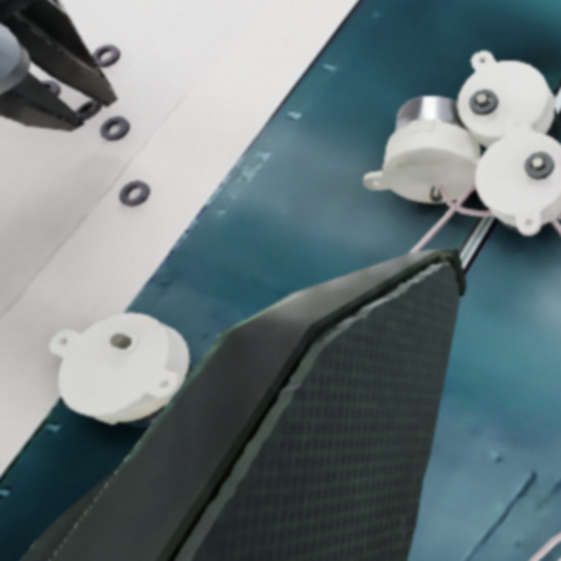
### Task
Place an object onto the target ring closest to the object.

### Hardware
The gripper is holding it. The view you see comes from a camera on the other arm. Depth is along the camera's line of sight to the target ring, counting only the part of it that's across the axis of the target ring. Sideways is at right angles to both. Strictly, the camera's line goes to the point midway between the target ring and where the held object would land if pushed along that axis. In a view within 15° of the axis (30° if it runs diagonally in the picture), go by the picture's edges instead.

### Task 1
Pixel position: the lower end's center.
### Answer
[90, 112]
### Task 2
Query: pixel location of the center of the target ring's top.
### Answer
[113, 127]
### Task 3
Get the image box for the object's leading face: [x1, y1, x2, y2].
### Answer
[77, 103, 103, 122]
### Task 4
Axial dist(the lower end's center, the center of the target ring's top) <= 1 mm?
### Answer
no
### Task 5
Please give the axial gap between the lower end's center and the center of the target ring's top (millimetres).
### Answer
11.7 mm
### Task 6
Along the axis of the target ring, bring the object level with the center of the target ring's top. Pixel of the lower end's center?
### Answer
[112, 128]
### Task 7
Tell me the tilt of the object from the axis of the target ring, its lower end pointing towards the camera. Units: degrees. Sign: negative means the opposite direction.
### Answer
24
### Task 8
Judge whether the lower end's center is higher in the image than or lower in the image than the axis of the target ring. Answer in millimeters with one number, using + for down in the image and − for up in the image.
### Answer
0.4
